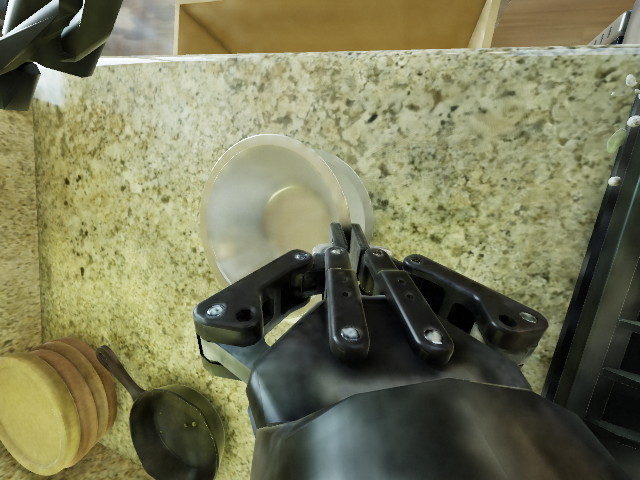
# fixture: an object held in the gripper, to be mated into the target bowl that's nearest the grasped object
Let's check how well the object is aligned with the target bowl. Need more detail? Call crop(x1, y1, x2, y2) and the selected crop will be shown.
crop(200, 50, 460, 310)
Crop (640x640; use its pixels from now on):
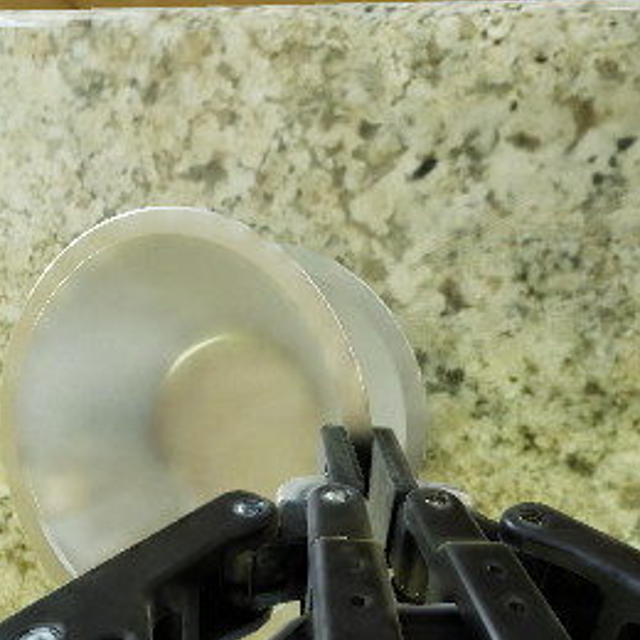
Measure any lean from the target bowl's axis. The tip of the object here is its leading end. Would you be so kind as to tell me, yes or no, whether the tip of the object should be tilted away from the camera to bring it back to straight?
Yes
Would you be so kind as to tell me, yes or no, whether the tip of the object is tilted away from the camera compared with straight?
No
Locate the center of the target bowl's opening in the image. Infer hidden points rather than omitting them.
[242, 427]
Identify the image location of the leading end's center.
[237, 432]
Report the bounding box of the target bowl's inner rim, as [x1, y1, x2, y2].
[102, 259, 406, 584]
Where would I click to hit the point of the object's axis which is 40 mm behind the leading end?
[172, 442]
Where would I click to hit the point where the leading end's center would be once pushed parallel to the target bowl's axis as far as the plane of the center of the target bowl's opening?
[243, 431]
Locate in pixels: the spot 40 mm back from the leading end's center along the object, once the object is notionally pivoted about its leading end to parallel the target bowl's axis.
[189, 439]
